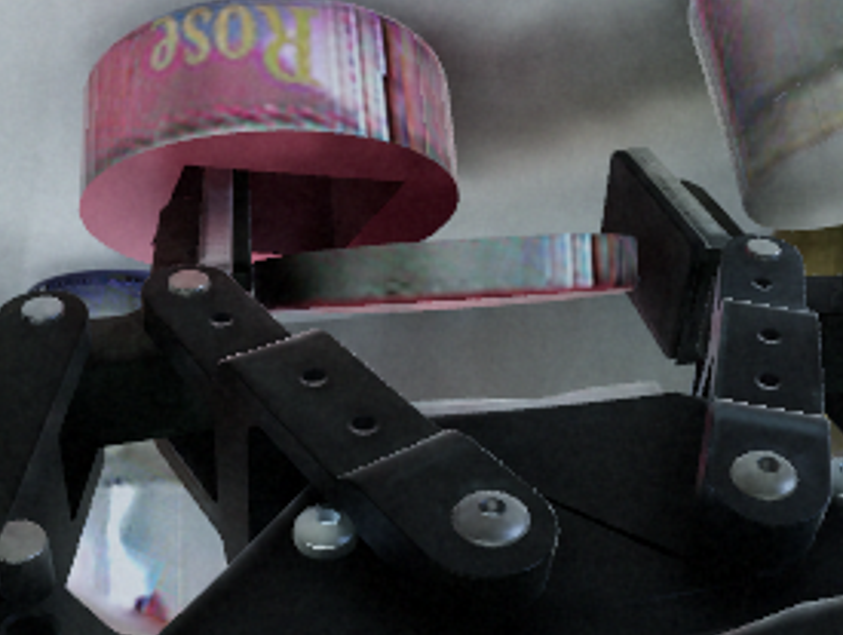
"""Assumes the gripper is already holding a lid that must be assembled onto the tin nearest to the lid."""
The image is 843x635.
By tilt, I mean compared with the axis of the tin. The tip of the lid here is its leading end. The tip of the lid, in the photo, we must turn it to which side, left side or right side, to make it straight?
left
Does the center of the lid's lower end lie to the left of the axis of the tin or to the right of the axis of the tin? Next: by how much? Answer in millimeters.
right, 29 mm
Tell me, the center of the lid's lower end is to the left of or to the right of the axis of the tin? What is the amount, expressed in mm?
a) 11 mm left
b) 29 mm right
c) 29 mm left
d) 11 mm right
b
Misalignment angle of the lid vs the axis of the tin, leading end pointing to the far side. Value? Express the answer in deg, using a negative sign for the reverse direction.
-15
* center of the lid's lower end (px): (444, 257)
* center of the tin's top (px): (269, 217)
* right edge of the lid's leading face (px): (629, 243)
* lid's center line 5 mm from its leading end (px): (445, 286)
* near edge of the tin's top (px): (243, 131)
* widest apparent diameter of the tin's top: 383 px
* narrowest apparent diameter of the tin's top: 147 px
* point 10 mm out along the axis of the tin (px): (271, 272)
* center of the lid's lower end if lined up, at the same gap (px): (271, 266)
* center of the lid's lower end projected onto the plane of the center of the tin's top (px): (438, 208)
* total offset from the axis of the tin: 29 mm
